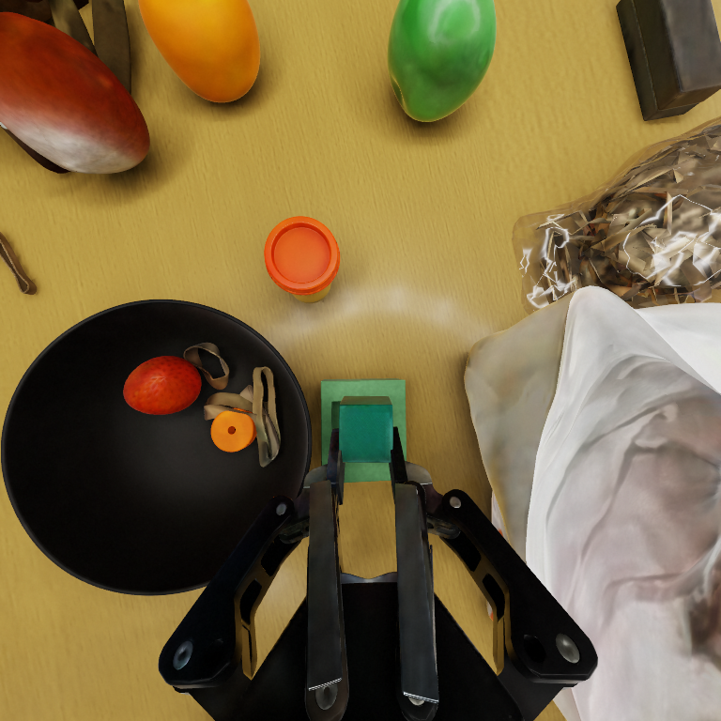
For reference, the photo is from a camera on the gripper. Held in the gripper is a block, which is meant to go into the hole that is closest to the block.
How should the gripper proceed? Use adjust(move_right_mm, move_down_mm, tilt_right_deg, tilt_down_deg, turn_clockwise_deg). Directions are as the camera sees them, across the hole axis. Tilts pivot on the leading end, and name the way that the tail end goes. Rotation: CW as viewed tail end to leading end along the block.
adjust(-7.5, 7.9, 7, -6, 0)

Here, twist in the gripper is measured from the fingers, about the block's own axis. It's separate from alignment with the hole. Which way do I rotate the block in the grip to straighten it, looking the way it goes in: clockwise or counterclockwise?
counterclockwise

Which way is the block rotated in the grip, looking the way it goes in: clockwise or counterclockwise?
clockwise

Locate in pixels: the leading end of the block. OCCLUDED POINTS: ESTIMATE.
(366, 421)

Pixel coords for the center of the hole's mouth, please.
(353, 424)

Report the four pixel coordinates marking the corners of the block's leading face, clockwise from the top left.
(343, 395), (389, 395), (389, 446), (343, 445)

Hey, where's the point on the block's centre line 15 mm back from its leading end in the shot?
(365, 428)

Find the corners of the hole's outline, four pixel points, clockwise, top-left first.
(330, 401), (374, 400), (375, 448), (331, 449)

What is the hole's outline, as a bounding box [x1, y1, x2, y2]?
[330, 400, 375, 449]

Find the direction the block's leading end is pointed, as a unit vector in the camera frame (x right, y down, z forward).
[0.05, -0.07, 1.00]

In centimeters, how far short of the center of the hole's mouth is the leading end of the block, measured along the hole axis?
Hard to tell when looking along the axis: probably 1.50 to 3.50 cm. A look from the side would help.

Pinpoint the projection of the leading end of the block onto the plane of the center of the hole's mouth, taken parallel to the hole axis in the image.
(363, 414)

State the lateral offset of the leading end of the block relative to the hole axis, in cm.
1.09
